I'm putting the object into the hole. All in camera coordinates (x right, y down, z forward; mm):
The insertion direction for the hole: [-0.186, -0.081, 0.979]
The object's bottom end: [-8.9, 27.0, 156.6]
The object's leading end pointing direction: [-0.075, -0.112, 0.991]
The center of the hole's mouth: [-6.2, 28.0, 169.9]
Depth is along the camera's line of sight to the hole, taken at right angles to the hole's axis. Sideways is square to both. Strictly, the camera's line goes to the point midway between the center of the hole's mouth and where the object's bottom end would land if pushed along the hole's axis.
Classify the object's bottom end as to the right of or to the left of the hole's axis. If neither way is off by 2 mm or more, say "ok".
left
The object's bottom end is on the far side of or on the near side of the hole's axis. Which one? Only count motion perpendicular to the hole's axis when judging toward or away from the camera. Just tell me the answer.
near side
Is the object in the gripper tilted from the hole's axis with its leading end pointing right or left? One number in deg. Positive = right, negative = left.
6
